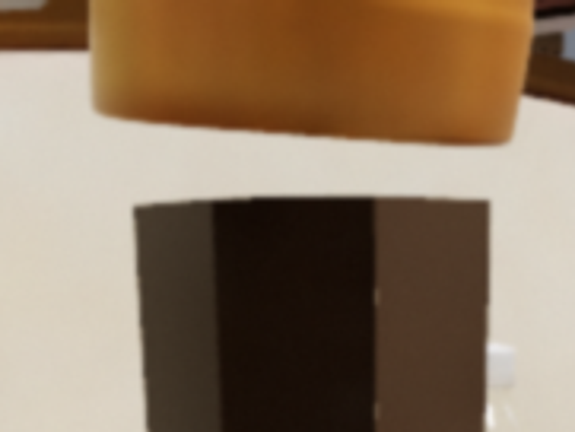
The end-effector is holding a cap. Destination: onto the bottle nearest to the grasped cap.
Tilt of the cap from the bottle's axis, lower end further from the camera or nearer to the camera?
further
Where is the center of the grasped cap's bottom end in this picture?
[302, 117]
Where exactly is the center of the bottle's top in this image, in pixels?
[317, 196]
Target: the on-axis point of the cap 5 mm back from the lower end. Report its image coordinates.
[307, 58]
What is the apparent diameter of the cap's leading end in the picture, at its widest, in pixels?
423 px
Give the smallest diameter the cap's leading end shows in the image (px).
35 px
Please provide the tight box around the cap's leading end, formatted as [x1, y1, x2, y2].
[91, 99, 512, 148]
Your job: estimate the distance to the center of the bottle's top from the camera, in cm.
9.2 cm
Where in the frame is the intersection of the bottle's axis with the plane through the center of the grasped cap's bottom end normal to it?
[315, 114]
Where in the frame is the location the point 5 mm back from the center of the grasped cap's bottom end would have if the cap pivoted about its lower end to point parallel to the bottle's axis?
[300, 59]
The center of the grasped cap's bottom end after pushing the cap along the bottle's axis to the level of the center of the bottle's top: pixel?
[304, 197]
